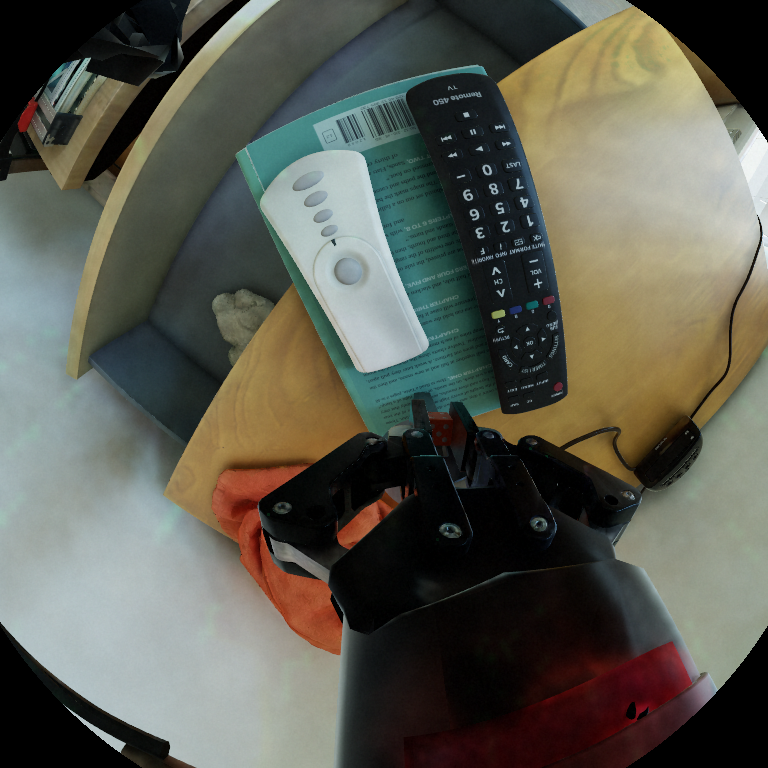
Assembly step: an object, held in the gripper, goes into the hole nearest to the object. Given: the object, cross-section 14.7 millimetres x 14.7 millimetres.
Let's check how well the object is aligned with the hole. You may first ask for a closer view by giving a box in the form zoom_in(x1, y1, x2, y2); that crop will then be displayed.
zoom_in(390, 380, 490, 480)
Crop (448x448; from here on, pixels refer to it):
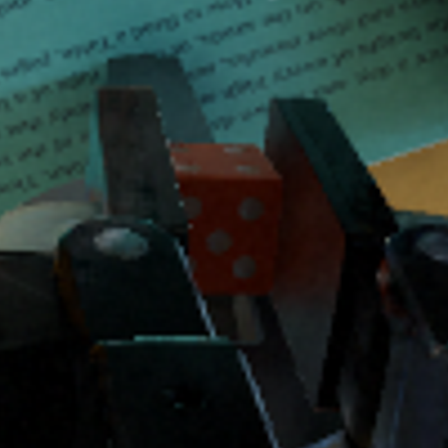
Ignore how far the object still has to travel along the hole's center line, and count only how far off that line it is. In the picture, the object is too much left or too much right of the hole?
Too much right
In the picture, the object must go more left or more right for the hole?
More left
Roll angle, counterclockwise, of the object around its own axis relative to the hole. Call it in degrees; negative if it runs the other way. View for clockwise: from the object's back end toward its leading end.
1
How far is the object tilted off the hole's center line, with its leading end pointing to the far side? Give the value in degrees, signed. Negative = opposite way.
-18
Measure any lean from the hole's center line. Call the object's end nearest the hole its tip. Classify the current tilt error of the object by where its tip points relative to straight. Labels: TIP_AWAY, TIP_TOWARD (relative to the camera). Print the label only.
TIP_TOWARD
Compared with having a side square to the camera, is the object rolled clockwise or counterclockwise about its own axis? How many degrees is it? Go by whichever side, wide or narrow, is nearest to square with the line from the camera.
11 deg counterclockwise
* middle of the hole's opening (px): [183, 298]
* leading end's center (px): [201, 272]
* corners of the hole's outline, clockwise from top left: [114, 259], [239, 255], [257, 339], [123, 344]
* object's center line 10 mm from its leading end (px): [209, 196]
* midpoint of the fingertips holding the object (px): [203, 165]
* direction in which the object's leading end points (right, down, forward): [-0.04, 0.98, 0.21]
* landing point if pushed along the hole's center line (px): [200, 289]
